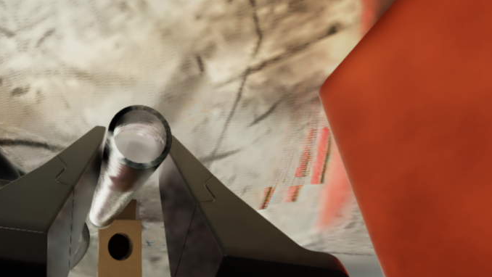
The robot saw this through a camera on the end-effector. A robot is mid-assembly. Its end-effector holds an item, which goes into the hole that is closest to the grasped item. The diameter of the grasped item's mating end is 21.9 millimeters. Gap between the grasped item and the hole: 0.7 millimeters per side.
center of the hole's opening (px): [120, 246]
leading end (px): [101, 216]
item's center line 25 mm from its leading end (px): [103, 212]
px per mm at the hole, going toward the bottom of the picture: 1.2

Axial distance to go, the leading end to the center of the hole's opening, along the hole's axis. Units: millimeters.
Unclear from nearly end-on: probably 0 to 28 mm. A look from the side would settle it.
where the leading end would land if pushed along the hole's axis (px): [101, 217]
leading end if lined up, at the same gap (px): [121, 246]

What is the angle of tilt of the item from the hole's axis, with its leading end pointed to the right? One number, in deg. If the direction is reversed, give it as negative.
-1

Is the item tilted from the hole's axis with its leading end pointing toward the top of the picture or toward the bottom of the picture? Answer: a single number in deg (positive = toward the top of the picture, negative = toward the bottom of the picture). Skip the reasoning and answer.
-2

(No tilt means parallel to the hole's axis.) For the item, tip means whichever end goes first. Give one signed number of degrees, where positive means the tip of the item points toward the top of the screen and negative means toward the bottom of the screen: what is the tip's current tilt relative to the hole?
-2

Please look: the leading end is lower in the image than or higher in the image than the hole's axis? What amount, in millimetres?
25.1 mm higher

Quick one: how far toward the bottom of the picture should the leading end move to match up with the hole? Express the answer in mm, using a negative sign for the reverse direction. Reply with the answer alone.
25.1
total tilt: 2°
